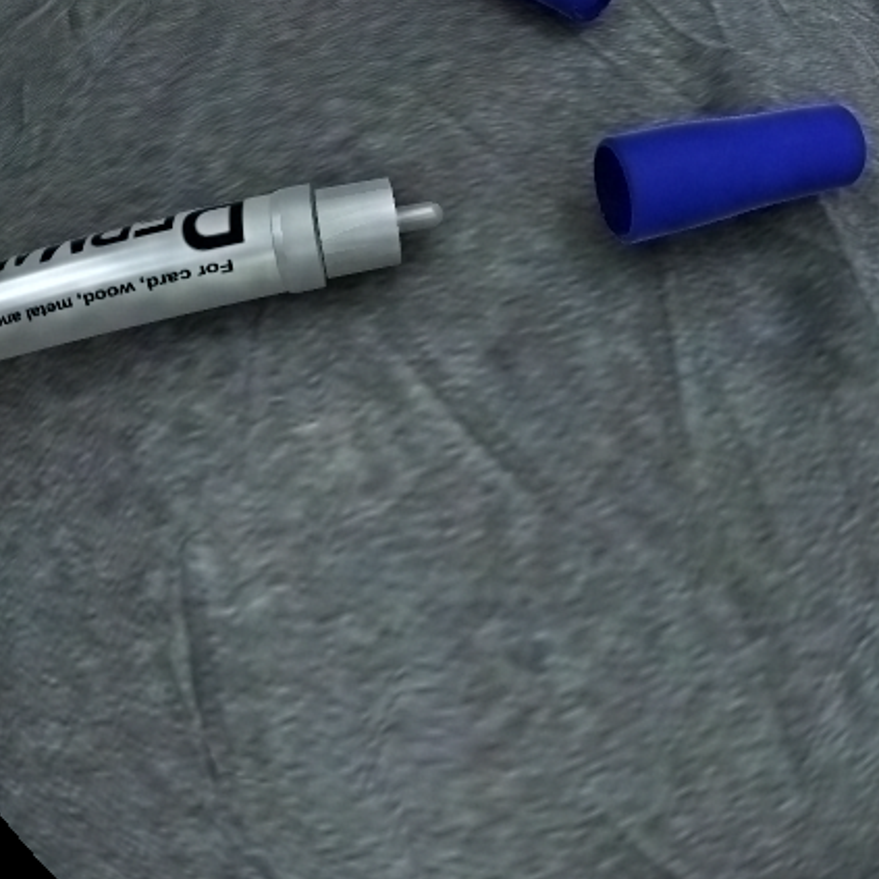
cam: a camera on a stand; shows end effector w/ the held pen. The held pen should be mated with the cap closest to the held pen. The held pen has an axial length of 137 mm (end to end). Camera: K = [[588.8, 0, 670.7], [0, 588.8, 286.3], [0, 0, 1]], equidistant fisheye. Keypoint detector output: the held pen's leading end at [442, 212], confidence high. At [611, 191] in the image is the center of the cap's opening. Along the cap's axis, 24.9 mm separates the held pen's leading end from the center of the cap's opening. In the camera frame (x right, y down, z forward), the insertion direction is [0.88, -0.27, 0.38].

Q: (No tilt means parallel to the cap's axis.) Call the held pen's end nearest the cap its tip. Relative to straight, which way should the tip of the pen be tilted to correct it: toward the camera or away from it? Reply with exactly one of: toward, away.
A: toward
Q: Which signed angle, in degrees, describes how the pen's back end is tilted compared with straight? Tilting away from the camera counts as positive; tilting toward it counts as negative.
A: -7.1°
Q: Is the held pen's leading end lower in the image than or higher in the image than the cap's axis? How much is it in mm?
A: 3.0 mm higher
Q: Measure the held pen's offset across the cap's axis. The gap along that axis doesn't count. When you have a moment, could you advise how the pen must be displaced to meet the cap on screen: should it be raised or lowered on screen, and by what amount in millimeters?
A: Lowered, 3.0 mm
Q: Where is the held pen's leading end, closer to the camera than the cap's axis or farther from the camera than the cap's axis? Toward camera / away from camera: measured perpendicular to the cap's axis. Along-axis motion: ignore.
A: farther
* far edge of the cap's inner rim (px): [597, 194]
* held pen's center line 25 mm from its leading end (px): [280, 242]
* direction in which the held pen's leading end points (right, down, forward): [0.84, -0.19, 0.51]
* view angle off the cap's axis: 70.6°
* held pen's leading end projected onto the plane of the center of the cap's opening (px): [594, 175]
